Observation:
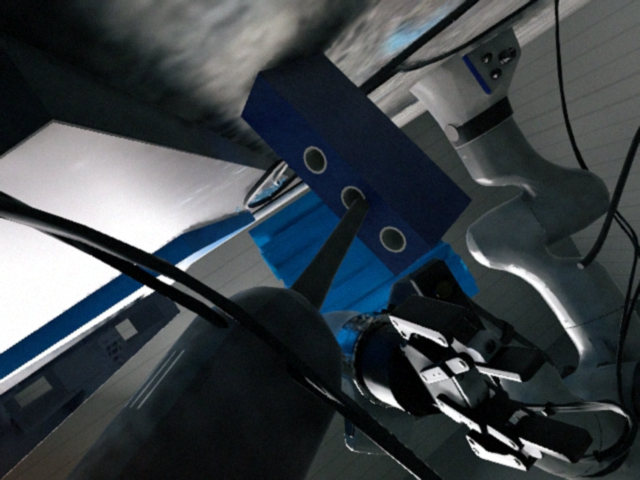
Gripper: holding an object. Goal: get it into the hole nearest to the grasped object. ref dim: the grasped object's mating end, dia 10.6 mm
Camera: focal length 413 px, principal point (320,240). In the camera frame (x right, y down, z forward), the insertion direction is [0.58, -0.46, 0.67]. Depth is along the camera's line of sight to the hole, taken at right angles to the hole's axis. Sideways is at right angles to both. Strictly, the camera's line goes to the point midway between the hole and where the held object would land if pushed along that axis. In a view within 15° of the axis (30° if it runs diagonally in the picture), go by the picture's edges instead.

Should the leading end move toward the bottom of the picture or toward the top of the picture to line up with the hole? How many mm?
4.3 mm up
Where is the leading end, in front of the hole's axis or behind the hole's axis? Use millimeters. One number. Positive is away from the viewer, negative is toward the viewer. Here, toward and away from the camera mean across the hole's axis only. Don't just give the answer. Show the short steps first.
Leading end at (361,204), hole at (353,199)
Gap along the axis ≈ 3.6 mm
Pushed straight in, it lands at (365,201)
Its miss has a component of 8.9 px toward the viewer
Scale that way ≈ 1.67 px/mm
Offset = 8.9 / 1.67 = 5.3 mm
Final answer: -5.3
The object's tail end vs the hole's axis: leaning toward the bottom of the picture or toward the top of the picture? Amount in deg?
14° down
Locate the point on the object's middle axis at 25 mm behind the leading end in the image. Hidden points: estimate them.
(339,241)
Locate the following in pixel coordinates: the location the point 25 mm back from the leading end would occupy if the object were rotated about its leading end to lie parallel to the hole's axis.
(330,229)
